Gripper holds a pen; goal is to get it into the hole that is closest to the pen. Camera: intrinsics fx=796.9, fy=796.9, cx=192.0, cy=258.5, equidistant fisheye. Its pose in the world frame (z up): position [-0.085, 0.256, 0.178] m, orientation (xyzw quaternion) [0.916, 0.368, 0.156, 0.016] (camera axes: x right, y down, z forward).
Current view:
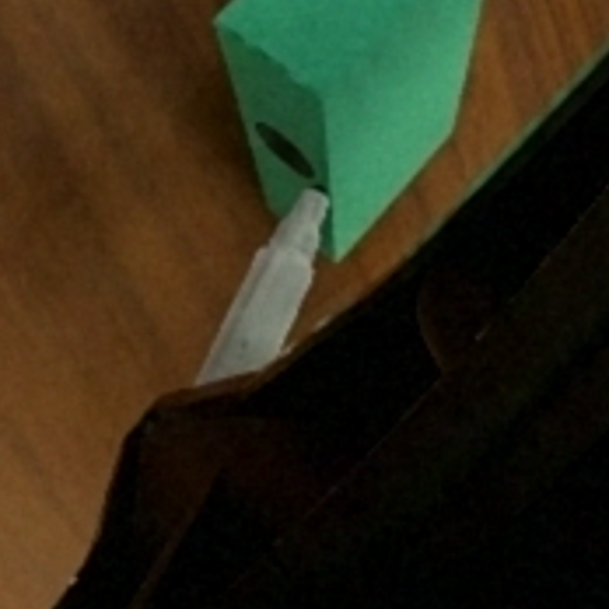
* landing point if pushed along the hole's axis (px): (330, 175)

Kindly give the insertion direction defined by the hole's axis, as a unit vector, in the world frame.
[0.00, 1.00, 0.00]

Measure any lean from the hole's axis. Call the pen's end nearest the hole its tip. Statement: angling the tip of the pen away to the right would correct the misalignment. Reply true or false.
true

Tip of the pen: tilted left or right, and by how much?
Left by 15.8°
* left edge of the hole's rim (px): (259, 127)
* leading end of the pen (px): (321, 185)
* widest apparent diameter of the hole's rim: 69 px
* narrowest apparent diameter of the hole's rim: 18 px

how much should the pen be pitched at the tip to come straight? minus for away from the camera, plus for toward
+12.2°

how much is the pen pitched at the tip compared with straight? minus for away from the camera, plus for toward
-12.2°
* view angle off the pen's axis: 64.4°

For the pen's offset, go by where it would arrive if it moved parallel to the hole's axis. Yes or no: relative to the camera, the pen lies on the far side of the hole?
No

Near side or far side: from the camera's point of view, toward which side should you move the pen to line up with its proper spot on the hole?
Far side

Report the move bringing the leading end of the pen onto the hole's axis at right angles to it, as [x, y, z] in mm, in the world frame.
[-5.7, 0.0, -10.8]
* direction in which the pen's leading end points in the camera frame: [0.43, -0.85, 0.29]
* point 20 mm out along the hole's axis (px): (209, 230)
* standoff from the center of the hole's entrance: 2.4 mm

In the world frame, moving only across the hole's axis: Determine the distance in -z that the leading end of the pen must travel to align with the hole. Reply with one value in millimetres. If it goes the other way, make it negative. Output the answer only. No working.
10.8
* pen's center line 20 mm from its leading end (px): (274, 288)
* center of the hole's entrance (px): (284, 150)
